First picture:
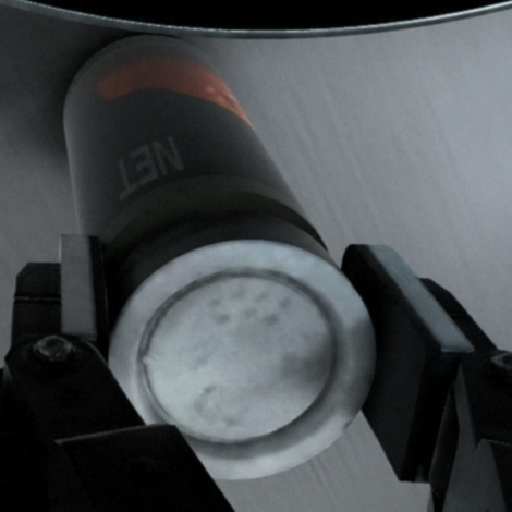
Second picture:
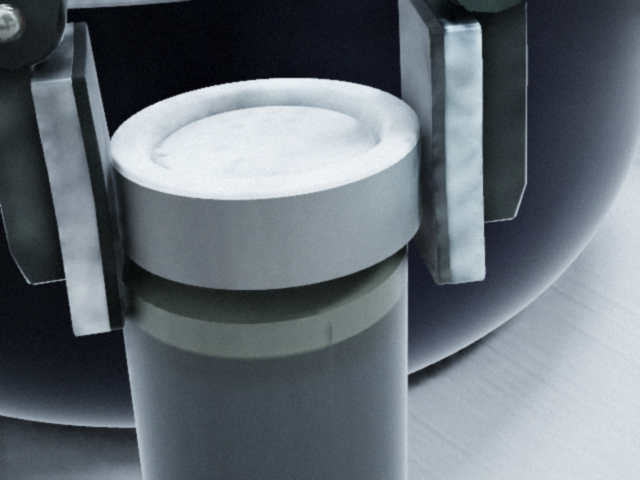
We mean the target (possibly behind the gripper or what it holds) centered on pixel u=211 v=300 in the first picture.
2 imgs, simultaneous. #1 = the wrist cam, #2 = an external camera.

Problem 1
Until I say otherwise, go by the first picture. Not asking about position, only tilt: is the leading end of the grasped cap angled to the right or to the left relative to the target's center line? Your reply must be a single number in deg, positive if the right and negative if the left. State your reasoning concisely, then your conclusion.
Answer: Leading end at (224, 327)
10 mm back along its center line: (236, 358)
If it were straight, that would be at (236, 363)
The difference has a component of 1.9 px to the right
At about 6.64 px/mm, that's 1.9 / 6.64 = 0.3 mm
Its back end leans asin(0.3 / 10) = 2° that way, so its leading end points to the left
Answer: -2
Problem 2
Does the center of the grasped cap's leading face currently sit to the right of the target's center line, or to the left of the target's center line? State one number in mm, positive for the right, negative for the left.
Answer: 0.5
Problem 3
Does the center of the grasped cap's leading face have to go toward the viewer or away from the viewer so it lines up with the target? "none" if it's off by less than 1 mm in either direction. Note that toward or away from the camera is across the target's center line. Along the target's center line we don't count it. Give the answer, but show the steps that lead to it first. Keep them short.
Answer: The first picture: leading end at (224, 327), target at (211, 300)
The second picture: leading end at (271, 218), target at (260, 239)
Let g be the gap along the axis, d the offset away from the first picture's camera, and s the offset to the right in the first picture
s ≈ 0.5 mm
In the first picture it looks 4.7 mm out along the axis: 0.55 g + 0.84 d = 4.7
In the second picture it looks 2.7 mm out along the axis: 0.86 g - 0.46 d + 0.22 s = 2.7
Solving: g = 4.4 mm, d = 2.7 mm
Answer: Toward
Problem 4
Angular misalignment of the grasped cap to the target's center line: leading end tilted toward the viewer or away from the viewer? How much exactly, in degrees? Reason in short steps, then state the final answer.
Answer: Leading end at (224, 327)
10 mm back along its center line: (236, 358)
If it were straight, that would be at (236, 363)
The difference has a component of 4.8 px toward the viewer
At about 5.39 px/mm, that's 4.8 / 5.39 = 0.9 mm
Its back end leans asin(0.9 / 10) = 5° that way, so its leading end points away from the viewer
Answer: 5 degrees away
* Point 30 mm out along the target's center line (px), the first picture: (249, 414)
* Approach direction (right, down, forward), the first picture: [-0.01, -0.43, 0.90]
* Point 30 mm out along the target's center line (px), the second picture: (244, 36)
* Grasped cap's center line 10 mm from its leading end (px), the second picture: (265, 149)
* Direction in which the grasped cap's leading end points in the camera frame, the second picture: [0.06, 0.90, 0.44]
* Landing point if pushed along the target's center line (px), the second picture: (273, 247)
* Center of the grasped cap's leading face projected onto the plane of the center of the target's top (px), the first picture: (219, 312)
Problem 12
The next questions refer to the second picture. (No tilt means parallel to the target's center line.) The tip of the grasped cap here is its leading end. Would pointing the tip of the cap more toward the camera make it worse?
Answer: Yes
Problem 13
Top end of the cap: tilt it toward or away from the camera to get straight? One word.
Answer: toward
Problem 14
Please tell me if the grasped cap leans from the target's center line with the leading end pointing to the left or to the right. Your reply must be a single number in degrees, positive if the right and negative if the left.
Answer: 1
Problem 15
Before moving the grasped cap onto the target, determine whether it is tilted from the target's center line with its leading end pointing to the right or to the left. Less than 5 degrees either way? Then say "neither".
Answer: neither
